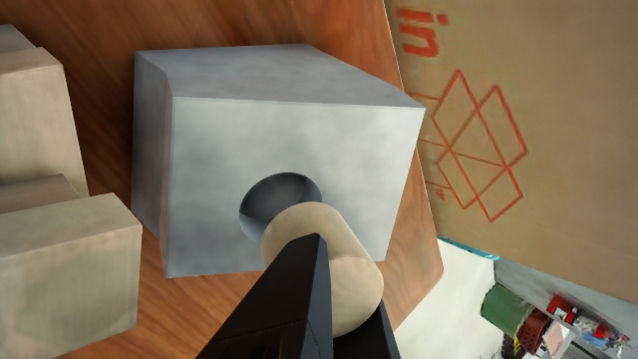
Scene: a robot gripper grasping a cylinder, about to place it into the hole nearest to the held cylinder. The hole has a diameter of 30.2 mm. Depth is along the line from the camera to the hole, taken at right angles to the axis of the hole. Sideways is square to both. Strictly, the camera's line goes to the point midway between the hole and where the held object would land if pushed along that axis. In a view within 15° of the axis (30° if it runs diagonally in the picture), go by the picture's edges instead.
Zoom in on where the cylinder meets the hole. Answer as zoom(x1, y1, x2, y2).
zoom(180, 100, 400, 320)
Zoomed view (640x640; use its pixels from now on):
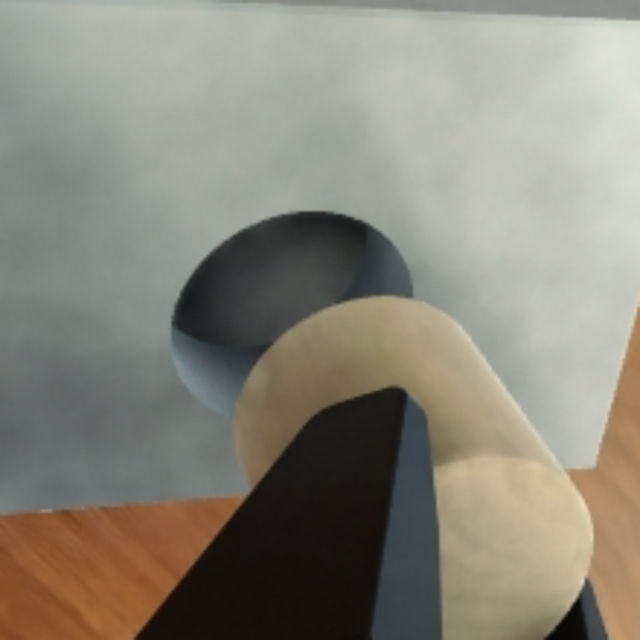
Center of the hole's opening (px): [295, 321]
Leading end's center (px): [358, 406]
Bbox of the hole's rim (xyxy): [171, 211, 413, 424]
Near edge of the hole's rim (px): [244, 228]
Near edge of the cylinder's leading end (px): [309, 313]
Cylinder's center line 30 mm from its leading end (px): [459, 581]
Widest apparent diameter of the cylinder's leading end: 260 px
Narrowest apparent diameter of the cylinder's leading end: 199 px
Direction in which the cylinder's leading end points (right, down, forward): [-0.34, -0.47, 0.81]
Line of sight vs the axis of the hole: 36 degrees
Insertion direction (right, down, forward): [-0.33, -0.47, 0.81]
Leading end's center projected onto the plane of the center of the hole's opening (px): [313, 324]
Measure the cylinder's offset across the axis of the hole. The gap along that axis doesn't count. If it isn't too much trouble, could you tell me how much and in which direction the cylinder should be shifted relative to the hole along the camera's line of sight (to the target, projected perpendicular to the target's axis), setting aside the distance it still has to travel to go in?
2 mm toward the camera
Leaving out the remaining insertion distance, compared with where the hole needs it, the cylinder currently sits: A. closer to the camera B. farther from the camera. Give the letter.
B
